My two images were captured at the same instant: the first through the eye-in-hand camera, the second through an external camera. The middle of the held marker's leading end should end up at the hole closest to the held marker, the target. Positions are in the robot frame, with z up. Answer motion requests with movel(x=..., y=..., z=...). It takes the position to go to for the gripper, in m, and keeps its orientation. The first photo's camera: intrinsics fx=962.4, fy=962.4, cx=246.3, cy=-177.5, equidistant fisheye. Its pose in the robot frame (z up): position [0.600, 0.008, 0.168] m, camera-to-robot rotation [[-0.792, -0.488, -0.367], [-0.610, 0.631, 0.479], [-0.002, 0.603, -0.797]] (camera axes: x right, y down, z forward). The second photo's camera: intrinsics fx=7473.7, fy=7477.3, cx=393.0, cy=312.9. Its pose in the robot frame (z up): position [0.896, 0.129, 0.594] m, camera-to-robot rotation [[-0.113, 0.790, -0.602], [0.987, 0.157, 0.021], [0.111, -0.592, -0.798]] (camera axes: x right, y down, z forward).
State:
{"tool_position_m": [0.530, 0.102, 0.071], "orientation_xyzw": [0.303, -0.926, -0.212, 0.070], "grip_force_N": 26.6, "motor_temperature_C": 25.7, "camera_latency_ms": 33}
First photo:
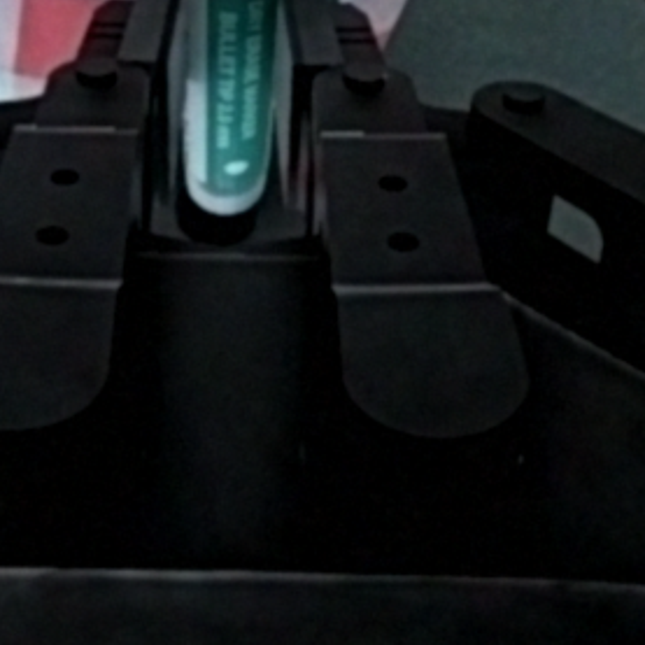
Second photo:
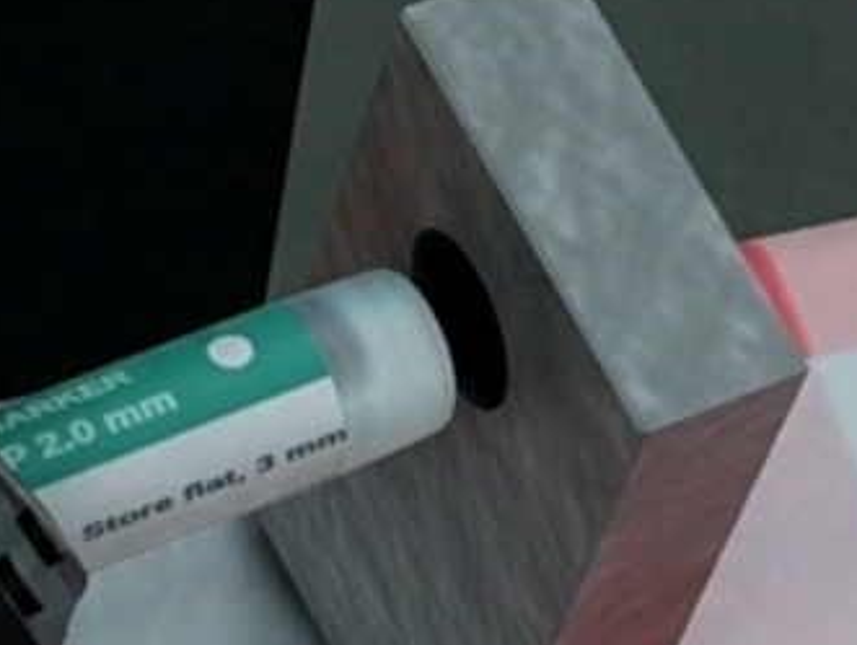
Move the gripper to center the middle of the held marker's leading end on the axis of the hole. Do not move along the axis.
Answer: movel(x=0.531, y=0.103, z=0.076)
